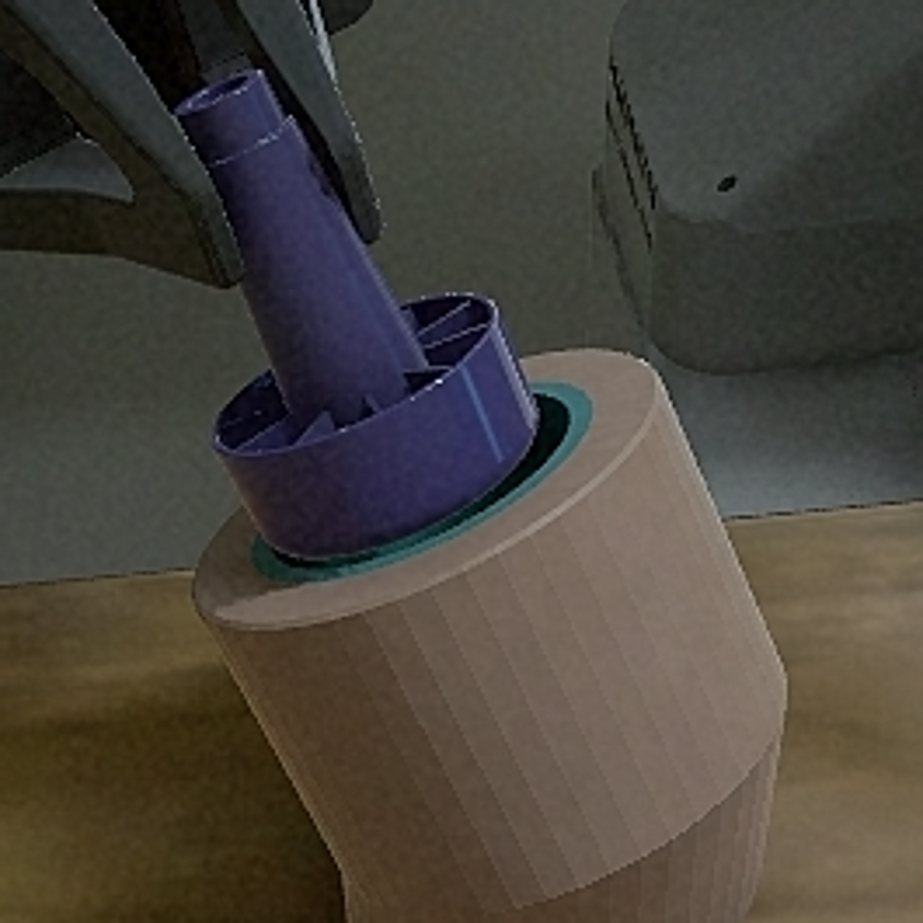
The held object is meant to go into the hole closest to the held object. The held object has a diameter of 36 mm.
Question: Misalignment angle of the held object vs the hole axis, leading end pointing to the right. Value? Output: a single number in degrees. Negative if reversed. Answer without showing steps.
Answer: -1
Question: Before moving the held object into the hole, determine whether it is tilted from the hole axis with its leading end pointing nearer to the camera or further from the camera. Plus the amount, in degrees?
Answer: 1° further
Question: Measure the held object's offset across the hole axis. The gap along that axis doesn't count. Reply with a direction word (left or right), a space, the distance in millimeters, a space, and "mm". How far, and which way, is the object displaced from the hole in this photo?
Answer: left 1.8 mm
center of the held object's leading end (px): x=406, y=486
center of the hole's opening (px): x=419, y=478
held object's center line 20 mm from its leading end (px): x=334, y=336
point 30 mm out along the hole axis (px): x=308, y=251
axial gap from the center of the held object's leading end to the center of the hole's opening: 0.7 mm
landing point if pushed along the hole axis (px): x=408, y=491
